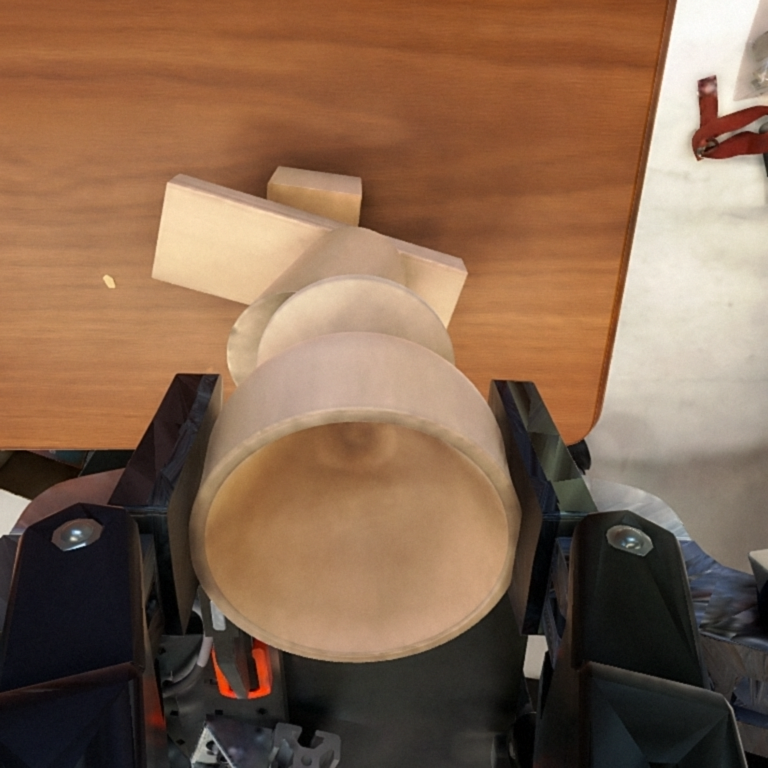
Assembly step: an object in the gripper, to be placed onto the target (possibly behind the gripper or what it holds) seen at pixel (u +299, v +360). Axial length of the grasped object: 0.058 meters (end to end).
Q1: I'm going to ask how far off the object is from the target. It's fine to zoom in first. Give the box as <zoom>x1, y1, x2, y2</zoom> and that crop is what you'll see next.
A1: <zoom>150, 170, 590, 610</zoom>
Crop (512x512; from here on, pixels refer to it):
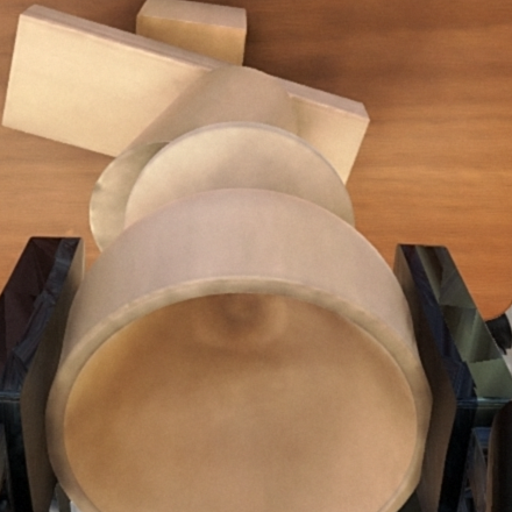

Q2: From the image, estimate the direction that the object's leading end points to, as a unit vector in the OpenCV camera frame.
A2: [-0.04, -0.48, 0.88]

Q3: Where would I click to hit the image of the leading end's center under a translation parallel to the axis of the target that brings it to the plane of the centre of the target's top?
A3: (240, 221)

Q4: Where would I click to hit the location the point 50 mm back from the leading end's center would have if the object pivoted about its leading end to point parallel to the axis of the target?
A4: (235, 397)

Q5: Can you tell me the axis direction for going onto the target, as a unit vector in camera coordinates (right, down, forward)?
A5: [-0.02, -0.46, 0.89]

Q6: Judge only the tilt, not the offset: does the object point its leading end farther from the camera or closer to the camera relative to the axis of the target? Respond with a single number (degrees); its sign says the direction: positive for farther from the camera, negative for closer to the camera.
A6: -1.0

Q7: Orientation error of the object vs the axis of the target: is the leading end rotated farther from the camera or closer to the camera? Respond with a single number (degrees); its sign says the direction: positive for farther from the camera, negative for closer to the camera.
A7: -1.0

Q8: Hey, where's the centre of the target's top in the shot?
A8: (174, 221)

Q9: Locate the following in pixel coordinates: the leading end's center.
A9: (240, 225)

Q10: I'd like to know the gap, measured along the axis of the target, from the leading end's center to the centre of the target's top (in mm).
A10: 1.7 mm

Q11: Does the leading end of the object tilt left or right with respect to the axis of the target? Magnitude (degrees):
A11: left, 1.2°
